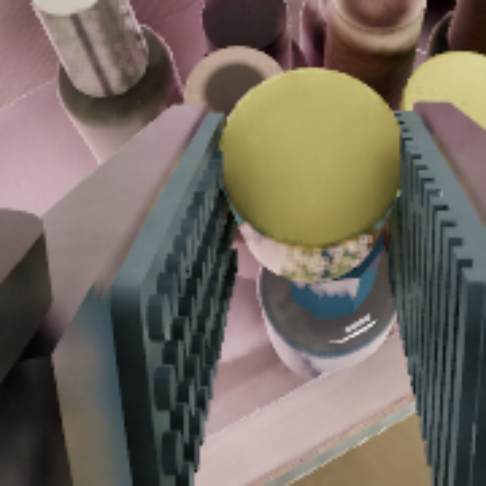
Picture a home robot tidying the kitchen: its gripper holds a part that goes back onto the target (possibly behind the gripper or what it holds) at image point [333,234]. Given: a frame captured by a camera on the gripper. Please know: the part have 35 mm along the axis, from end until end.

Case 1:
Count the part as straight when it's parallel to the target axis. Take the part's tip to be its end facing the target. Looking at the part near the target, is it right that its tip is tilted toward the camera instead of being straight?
No
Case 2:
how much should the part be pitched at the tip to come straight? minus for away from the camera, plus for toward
+7°
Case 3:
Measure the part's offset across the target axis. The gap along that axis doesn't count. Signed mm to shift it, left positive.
-3.6 mm
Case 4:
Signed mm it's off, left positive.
3.6 mm
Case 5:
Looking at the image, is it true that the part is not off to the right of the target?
Yes
